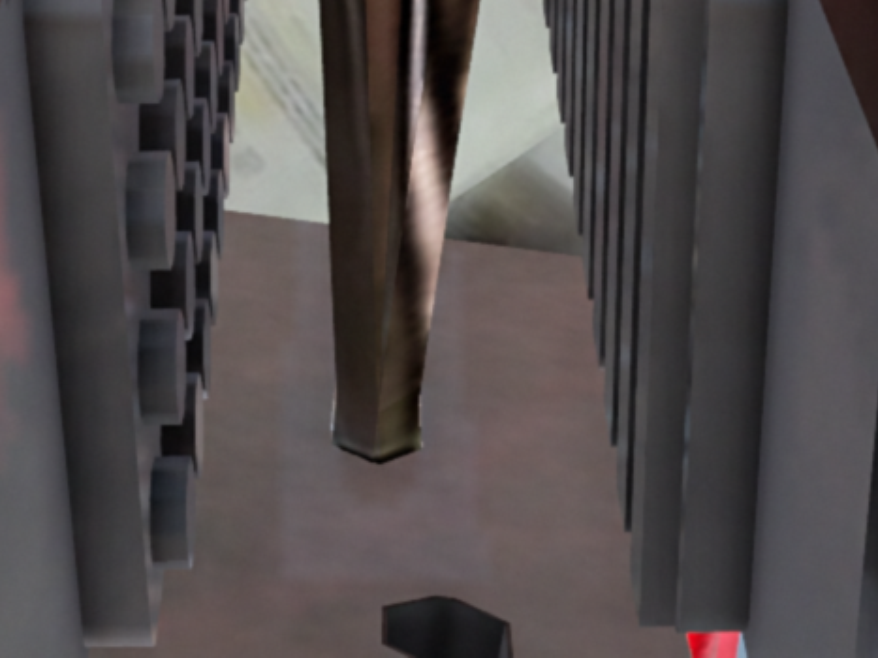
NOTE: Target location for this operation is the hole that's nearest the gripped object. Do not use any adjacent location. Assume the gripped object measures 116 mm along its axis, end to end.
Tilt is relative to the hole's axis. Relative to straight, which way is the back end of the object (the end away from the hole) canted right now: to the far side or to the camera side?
Camera side
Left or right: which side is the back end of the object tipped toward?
Left
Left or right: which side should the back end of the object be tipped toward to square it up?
Right
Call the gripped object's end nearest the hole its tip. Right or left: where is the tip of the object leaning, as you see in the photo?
right
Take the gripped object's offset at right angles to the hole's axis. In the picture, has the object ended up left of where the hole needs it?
Yes
